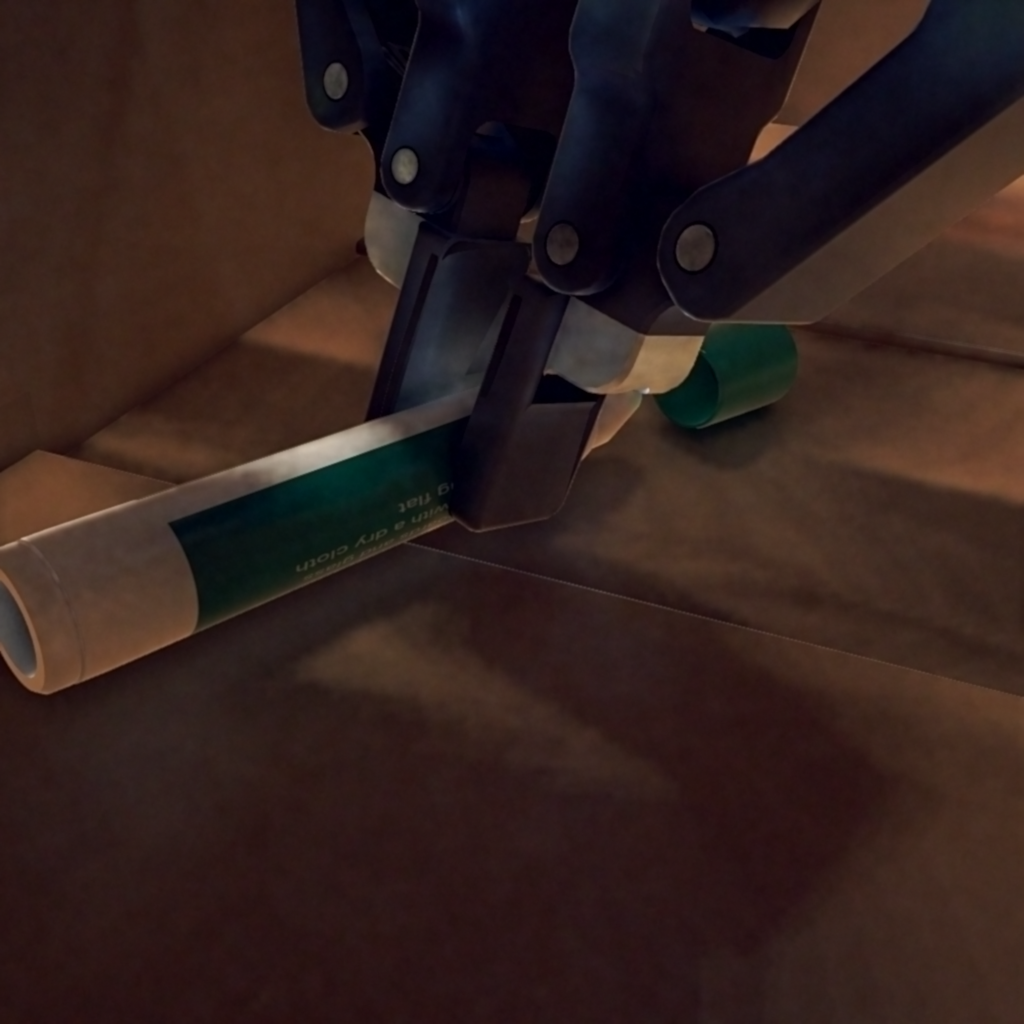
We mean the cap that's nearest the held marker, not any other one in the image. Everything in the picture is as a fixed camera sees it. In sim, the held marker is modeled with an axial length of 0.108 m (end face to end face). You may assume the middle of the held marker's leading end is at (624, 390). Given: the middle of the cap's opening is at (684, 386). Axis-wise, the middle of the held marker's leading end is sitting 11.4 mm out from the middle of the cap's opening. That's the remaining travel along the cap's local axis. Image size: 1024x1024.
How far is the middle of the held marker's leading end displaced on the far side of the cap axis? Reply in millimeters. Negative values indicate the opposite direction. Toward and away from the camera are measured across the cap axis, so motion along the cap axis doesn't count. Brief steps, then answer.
Leading end at (624, 390), cap at (684, 386)
Gap along the axis ≈ 11.4 mm
Pushed straight in, it lands at (663, 374)
Its miss has a component of 15.0 px to the far side
Scale that way ≈ 4.32 px/mm
Offset = 15.0 / 4.32 = 3.5 mm
So: 3.5
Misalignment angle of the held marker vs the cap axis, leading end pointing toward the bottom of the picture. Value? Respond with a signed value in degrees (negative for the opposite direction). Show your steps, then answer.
Leading end at (624, 390)
50 mm back along its center line: (407, 473)
If it were straight, that would be at (408, 478)
The difference has a component of 5.0 px toward the top of the picture
At about 6.86 px/mm, that's 5.0 / 6.86 = 0.7 mm
Its tail end leans asin(0.7 / 50) = 1° that way, so its leading end points toward the bottom of the picture
So: 1
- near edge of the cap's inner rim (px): (715, 373)
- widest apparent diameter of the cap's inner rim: 81 px
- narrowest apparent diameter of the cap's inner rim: 63 px
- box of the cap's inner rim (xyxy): [652, 345, 718, 425]
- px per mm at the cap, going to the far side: 4.4
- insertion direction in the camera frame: [0.69, -0.33, 0.64]
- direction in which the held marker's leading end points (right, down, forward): [0.70, -0.32, 0.64]
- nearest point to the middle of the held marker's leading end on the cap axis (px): (645, 402)
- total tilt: 1 degree
